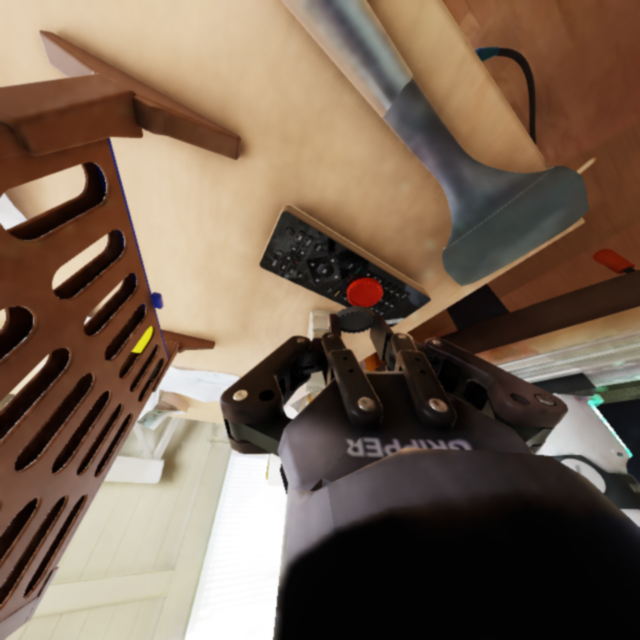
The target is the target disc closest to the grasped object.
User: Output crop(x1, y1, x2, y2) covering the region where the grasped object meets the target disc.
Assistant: crop(310, 250, 420, 360)
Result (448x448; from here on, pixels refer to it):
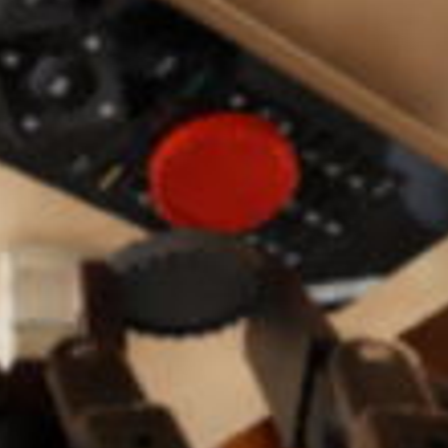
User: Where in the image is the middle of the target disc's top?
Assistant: (223, 186)
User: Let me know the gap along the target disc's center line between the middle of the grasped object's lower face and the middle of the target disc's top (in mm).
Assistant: 28.5 mm
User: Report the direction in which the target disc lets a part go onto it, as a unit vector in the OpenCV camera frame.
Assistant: [0.02, -0.76, 0.64]
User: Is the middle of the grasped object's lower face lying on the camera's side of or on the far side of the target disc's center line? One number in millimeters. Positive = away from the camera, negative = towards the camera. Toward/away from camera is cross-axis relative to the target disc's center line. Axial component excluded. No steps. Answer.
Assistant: -5.1
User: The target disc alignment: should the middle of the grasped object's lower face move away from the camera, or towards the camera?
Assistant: away
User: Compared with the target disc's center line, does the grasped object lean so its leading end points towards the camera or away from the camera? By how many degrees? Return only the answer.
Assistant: towards, 7 degrees
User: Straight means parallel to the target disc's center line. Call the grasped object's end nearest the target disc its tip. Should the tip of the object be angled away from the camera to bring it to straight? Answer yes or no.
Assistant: yes
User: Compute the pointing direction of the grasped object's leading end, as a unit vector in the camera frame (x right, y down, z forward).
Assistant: [0.01, -0.84, 0.55]
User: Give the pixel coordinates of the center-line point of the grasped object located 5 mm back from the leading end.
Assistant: (182, 294)
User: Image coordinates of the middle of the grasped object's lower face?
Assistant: (180, 274)
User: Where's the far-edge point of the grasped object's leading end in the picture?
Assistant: (189, 315)
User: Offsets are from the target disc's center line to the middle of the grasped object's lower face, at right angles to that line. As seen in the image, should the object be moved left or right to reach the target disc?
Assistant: Right
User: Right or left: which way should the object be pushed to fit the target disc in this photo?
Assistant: It should be pushed to the right.
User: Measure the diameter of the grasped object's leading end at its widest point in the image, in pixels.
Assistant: 164 px
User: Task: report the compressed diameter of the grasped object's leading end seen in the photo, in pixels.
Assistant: 90 px
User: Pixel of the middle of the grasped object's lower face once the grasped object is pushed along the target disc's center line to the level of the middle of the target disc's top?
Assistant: (169, 179)
